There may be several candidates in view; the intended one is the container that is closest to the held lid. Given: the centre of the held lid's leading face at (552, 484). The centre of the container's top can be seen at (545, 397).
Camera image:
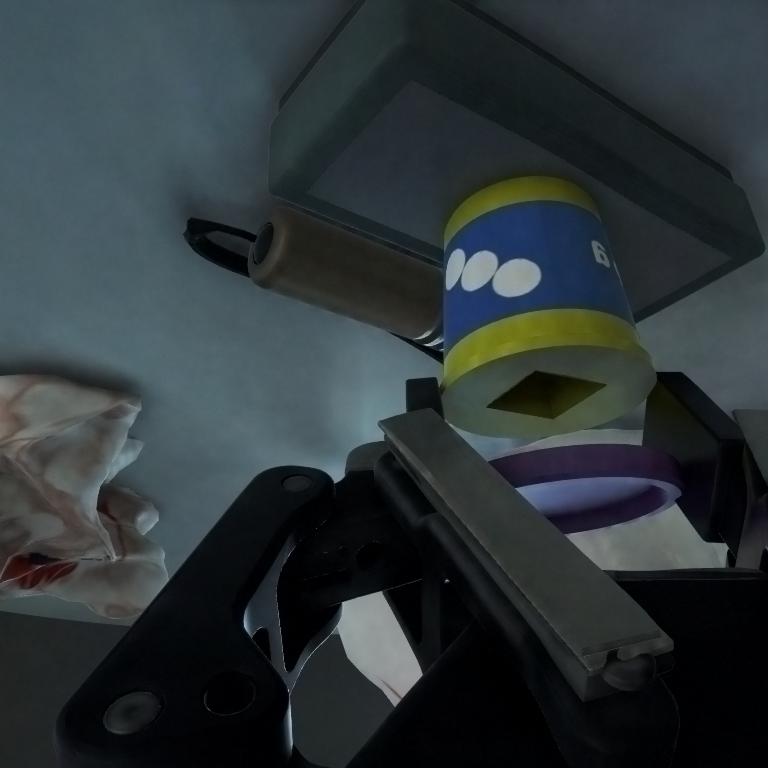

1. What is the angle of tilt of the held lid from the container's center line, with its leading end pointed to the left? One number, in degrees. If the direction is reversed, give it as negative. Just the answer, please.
1

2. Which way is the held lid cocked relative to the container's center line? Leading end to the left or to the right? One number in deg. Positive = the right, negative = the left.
-1

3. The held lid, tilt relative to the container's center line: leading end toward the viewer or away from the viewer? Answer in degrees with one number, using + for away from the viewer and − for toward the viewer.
-2

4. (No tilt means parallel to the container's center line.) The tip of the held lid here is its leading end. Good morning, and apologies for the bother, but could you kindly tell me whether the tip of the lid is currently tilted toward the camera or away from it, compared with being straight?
Toward

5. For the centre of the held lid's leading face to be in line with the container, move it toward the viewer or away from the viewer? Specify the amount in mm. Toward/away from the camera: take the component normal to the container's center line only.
0.6 mm toward
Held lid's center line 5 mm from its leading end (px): (556, 507)
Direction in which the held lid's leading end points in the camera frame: [-0.07, -0.91, 0.41]

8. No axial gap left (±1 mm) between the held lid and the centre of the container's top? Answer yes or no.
No
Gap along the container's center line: 20.1 mm
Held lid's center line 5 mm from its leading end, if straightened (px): (555, 507)
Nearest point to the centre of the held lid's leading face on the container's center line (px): (557, 483)
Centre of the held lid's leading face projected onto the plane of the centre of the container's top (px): (540, 399)
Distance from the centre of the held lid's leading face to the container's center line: 1.3 mm
